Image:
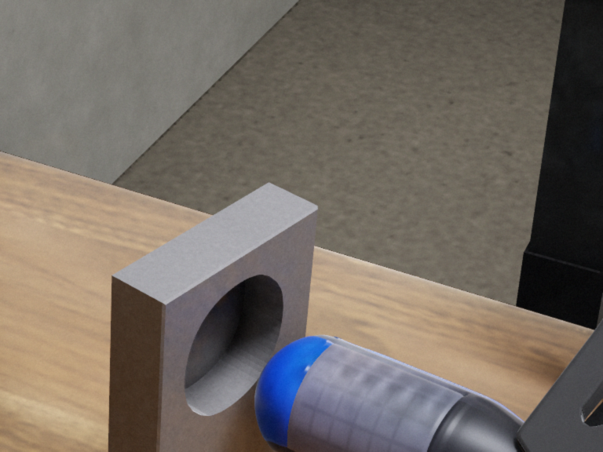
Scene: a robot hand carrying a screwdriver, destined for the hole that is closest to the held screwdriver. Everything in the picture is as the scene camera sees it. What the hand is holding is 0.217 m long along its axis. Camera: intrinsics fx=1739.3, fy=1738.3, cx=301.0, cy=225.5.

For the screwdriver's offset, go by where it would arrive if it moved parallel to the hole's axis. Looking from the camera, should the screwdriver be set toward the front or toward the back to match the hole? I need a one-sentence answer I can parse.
It should be set toward the front.

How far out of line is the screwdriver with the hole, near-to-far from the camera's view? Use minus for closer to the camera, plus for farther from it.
+17.0 mm

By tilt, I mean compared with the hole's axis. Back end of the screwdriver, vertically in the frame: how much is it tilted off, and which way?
5.6°, up

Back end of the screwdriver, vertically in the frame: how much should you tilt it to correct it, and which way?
5.6°, down

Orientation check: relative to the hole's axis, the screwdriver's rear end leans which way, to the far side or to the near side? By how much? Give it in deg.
far side, 2.3°

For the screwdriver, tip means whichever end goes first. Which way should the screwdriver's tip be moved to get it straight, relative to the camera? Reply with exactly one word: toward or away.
away

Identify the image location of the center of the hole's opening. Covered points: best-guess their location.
(235, 345)

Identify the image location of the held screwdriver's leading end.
(267, 380)

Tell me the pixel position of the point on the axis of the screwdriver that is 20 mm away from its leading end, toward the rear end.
(335, 408)

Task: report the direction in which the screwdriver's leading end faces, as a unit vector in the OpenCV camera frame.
[-0.84, -0.31, 0.44]

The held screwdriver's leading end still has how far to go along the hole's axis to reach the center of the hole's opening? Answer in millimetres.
3.6 mm

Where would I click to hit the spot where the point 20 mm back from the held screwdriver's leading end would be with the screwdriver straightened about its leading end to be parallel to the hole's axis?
(330, 414)

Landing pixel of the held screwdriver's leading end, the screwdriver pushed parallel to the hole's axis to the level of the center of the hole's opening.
(256, 374)
